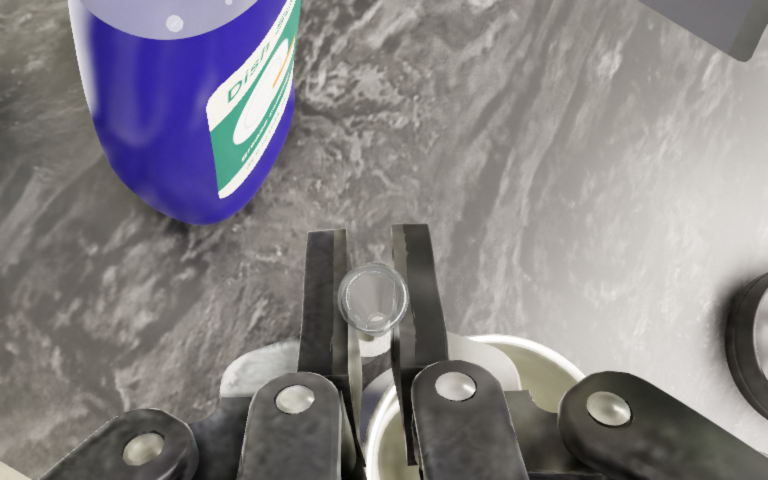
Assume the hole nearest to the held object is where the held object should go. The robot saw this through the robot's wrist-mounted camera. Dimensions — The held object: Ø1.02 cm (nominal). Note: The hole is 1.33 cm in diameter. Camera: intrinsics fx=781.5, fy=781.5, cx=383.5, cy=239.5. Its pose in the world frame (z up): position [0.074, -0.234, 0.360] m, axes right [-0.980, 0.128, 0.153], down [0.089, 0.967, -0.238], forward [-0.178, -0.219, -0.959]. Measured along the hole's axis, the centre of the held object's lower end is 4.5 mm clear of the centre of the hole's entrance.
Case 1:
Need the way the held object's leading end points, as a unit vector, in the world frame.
[-0.16, -0.10, -0.98]

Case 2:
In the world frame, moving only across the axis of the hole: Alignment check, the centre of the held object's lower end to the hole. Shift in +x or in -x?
+x

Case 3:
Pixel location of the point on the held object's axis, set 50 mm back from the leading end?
(377, 322)

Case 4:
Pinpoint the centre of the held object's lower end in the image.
(377, 324)

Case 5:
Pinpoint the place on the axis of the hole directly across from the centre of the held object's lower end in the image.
(369, 324)

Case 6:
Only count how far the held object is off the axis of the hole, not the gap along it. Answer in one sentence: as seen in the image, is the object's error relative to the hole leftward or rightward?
Its error is rightward.

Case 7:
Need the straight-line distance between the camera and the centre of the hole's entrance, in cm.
32.6 cm

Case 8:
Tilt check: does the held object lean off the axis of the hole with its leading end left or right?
right

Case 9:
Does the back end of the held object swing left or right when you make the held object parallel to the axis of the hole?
right

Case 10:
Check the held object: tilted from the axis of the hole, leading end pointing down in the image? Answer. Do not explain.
no

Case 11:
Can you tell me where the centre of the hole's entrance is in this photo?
(368, 325)

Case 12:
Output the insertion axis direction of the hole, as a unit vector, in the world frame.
[0.00, 0.00, -1.00]

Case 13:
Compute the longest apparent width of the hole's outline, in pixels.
32 px

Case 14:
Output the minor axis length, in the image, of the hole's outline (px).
31 px

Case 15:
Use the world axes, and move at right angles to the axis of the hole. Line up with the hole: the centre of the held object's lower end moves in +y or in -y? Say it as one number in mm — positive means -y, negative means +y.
0.5

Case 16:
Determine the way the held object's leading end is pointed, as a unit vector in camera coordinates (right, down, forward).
[0.00, 0.13, 0.99]

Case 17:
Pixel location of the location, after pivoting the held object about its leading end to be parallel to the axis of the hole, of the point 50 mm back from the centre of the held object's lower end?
(398, 305)
